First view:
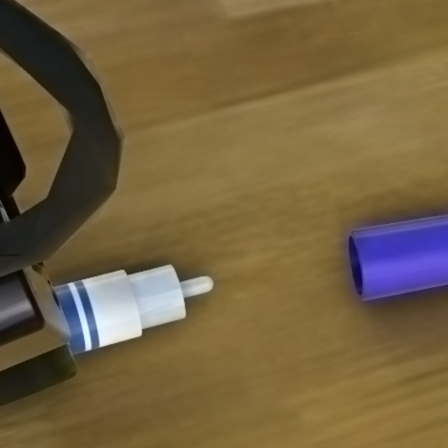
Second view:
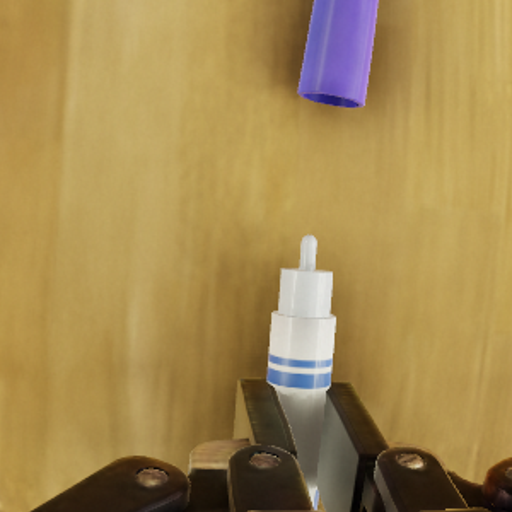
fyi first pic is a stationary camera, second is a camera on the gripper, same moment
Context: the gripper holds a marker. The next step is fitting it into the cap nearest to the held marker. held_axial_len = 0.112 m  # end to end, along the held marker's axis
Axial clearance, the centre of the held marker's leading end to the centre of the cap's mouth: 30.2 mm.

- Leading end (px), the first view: (213, 282)
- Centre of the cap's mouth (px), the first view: (355, 265)
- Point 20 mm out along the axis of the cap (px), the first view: (262, 282)
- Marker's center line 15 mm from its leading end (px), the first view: (142, 300)
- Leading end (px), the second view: (309, 234)
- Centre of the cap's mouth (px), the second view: (330, 100)
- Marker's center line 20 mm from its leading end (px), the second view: (303, 326)
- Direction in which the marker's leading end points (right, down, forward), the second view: [0.05, -1.00, -0.08]
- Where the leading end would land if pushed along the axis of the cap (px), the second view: (333, 98)
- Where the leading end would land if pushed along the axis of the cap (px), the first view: (355, 256)
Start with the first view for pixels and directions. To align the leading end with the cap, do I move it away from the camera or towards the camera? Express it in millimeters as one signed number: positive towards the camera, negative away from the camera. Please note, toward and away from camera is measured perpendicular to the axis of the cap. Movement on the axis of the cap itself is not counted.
-2
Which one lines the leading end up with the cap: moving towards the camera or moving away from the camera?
Away
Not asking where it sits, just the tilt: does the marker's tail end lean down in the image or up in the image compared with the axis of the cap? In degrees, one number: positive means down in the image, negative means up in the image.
5
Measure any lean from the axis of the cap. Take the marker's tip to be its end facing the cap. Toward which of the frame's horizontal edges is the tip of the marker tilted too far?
Toward the top edge
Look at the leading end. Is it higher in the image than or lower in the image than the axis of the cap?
Higher
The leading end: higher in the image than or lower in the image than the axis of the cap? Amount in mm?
2 mm higher
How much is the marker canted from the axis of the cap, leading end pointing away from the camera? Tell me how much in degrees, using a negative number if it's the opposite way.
6
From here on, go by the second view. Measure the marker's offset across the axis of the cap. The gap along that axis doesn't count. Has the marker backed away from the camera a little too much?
No
